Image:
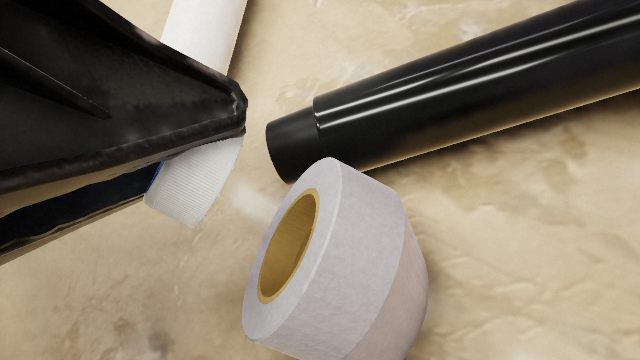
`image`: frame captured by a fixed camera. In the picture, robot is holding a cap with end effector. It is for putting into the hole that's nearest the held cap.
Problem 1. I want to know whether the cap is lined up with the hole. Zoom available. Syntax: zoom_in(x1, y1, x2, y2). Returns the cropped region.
zoom_in(160, 80, 410, 330)
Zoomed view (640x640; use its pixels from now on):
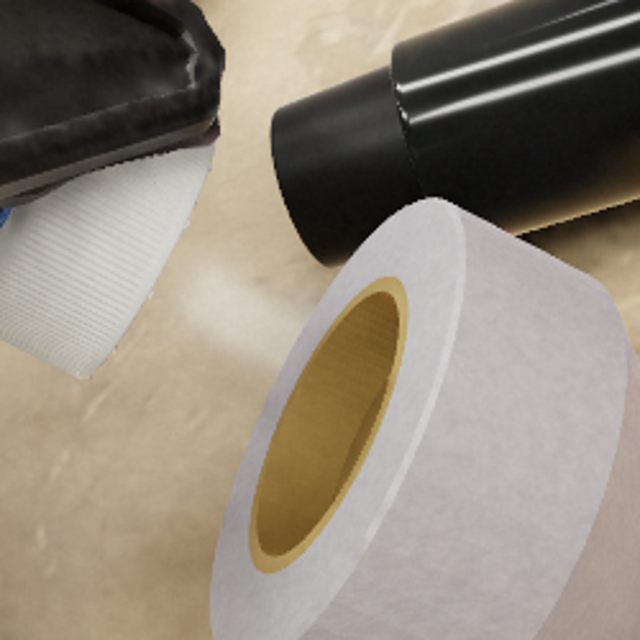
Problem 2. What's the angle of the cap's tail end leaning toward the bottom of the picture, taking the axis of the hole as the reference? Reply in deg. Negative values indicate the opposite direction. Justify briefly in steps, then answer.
Leading end at (150, 254)
10 mm back along its center line: (65, 210)
If it were straight, that would be at (63, 213)
The difference has a component of 3.2 px toward the top of the picture
At about 9.52 px/mm, that's 3.2 / 9.52 = 0.3 mm
Its tail end leans asin(0.3 / 10) = 2° that way, so its leading end points toward the bottom of the picture
Answer: -2
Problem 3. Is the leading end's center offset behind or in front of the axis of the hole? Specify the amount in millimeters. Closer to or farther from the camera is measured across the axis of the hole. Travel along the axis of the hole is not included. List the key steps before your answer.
Leading end at (150, 254), hole at (324, 420)
Gap along the axis ≈ 24.7 mm
Pushed straight in, it lands at (348, 348)
Its miss has a component of 9.2 px away from the viewer
Scale that way ≈ 2.62 px/mm
Offset = 9.2 / 2.62 = 3.5 mm
Answer: 3.5 mm behind
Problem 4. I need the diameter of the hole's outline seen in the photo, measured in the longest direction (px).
288
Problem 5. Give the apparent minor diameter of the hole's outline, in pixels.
85
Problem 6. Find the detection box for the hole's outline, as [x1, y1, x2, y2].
[256, 291, 399, 556]
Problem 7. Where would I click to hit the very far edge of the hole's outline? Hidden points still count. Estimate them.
(291, 401)
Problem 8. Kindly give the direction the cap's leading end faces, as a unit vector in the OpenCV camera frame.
[0.84, 0.46, 0.30]
